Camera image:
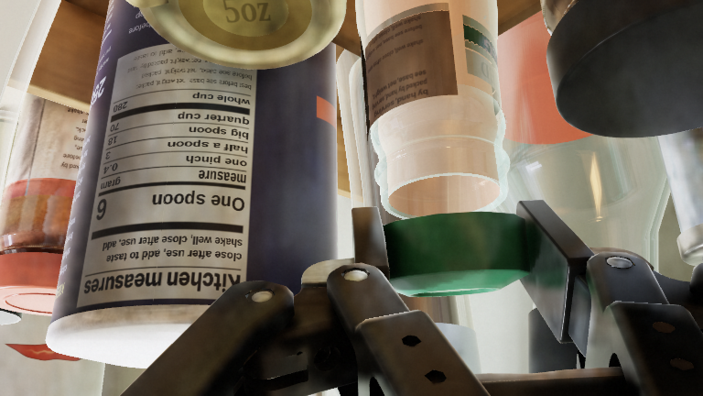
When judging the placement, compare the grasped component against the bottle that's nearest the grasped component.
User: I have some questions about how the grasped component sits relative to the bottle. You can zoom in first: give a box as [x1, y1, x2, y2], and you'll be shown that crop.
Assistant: [320, 100, 550, 330]
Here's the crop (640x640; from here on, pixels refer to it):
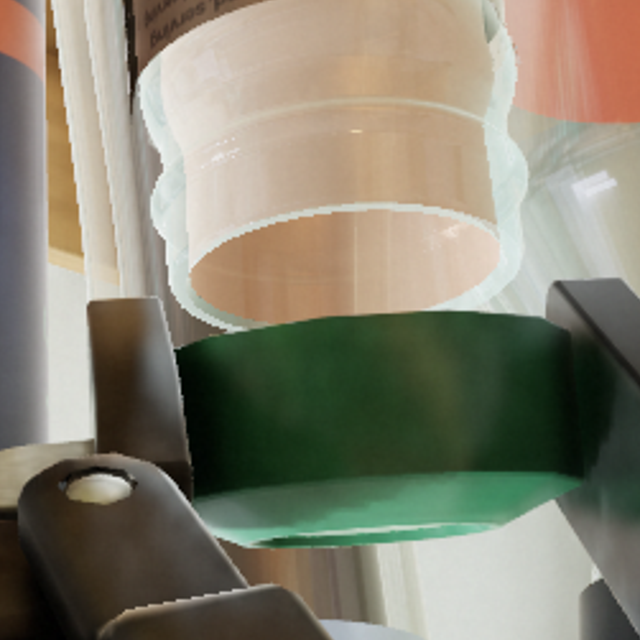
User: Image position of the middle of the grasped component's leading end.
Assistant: (352, 354)
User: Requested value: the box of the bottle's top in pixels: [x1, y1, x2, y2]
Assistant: [169, 203, 524, 341]
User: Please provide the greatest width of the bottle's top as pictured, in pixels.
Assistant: 357 px
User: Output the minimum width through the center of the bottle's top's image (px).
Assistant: 137 px
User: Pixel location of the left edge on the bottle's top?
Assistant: (168, 294)
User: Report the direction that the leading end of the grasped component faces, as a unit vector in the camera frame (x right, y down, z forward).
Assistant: [-0.06, -0.97, 0.23]
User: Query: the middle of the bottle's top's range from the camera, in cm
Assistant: 16.6 cm
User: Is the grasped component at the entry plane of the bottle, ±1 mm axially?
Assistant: no
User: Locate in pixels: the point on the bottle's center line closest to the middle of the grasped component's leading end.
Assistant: (351, 353)
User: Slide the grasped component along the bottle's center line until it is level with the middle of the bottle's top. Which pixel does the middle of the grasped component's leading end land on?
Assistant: (345, 279)
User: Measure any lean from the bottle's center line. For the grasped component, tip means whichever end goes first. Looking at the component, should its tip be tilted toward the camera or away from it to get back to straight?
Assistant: away
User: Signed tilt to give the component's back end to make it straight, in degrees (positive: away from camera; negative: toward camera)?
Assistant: -10°
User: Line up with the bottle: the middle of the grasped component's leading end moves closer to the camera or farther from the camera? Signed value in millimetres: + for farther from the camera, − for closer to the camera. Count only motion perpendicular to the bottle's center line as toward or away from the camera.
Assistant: -0.3
